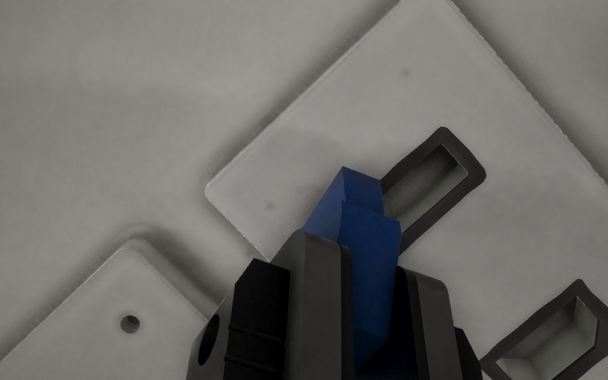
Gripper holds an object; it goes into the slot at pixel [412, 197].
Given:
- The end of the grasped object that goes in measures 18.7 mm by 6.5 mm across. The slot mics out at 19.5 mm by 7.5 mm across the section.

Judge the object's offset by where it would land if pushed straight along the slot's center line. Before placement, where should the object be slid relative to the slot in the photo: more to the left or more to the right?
It should be slid more to the right.
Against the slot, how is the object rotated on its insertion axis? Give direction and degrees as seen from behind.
Anticlockwise 21°
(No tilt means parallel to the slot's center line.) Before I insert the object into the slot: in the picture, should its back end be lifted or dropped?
Lifted
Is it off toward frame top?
No
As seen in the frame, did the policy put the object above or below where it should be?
Below
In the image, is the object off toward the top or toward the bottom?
Bottom
